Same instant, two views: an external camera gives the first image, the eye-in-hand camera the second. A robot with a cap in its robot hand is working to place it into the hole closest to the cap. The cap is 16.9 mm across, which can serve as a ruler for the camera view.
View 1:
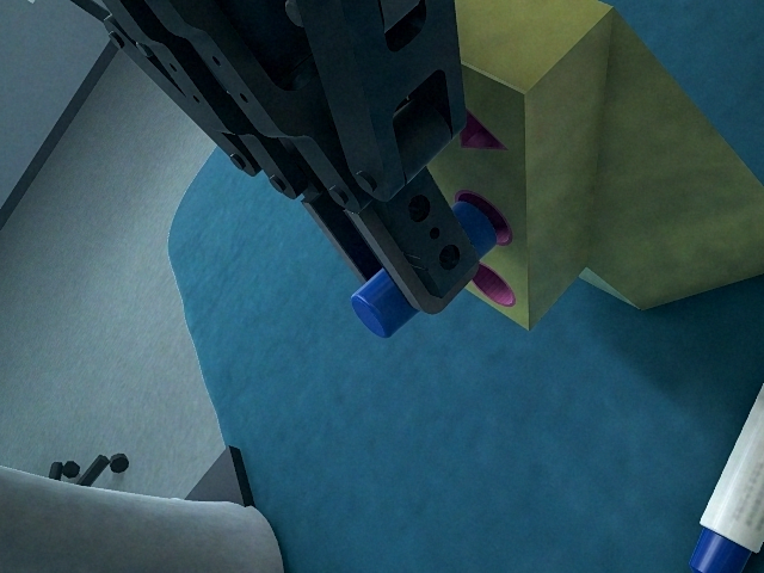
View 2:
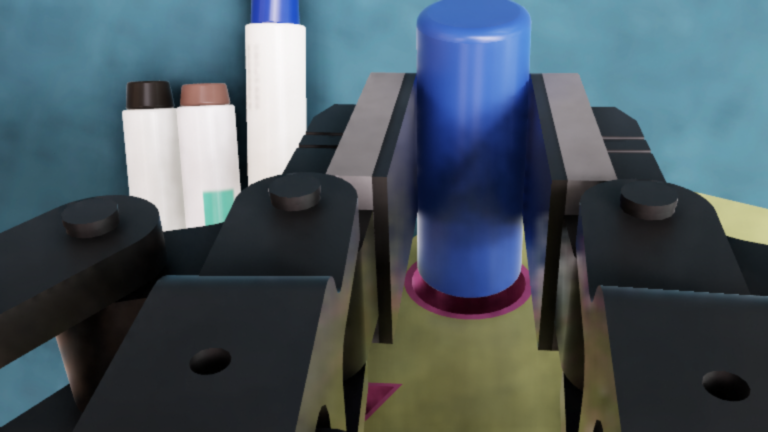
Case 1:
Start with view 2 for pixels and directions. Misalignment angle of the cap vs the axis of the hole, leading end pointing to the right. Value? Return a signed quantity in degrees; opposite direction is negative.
0
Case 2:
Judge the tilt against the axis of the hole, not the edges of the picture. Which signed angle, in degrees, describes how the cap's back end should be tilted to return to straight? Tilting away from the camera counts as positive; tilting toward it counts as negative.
+5°
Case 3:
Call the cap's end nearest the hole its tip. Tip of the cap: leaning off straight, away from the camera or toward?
Away
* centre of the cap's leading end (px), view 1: (475, 224)
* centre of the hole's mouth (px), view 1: (483, 218)
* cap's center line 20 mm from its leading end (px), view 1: (426, 267)
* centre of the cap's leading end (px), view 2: (468, 265)
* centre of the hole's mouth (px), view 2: (468, 280)
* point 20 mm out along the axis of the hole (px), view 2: (470, 173)
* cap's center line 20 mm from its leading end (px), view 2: (470, 159)
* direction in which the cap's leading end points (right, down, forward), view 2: [0.05, 0.83, 0.56]
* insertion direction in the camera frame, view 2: [0.04, 0.87, 0.49]
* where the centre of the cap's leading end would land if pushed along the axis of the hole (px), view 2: (468, 282)
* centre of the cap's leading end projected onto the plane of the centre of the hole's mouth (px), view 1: (482, 217)
